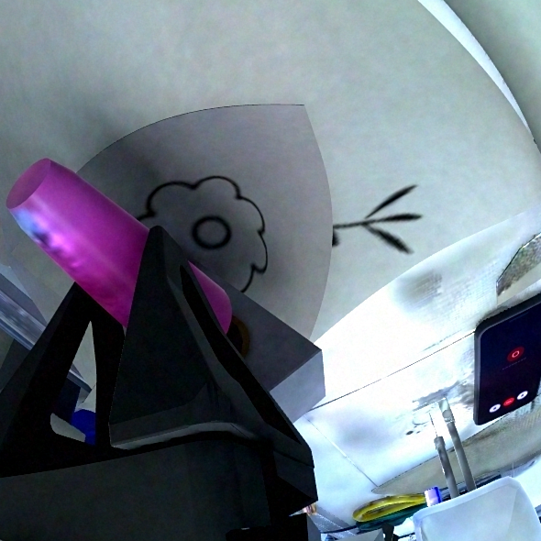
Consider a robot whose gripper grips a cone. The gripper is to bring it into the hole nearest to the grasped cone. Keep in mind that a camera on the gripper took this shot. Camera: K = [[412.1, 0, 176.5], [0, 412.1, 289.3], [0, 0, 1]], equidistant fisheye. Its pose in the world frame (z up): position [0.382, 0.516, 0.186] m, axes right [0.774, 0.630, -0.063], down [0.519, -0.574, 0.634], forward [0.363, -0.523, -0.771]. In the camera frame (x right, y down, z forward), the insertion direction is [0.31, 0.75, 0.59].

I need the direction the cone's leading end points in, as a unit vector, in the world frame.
[0.91, -0.32, -0.27]
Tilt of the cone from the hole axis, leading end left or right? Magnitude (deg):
17 degrees right
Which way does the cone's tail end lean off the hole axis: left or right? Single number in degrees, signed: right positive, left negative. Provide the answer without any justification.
-17
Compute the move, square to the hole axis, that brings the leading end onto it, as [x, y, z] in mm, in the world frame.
[-0.8, -1.2, -2.7]
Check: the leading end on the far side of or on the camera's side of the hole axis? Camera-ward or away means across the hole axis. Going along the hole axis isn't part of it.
camera's side
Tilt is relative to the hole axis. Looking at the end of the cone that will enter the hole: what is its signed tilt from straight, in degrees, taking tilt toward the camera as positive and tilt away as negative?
-11°
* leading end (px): (189, 321)
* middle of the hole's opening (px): (198, 347)
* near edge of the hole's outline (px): (211, 379)
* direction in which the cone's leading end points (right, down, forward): [0.52, 0.48, 0.70]
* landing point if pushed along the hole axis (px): (201, 351)
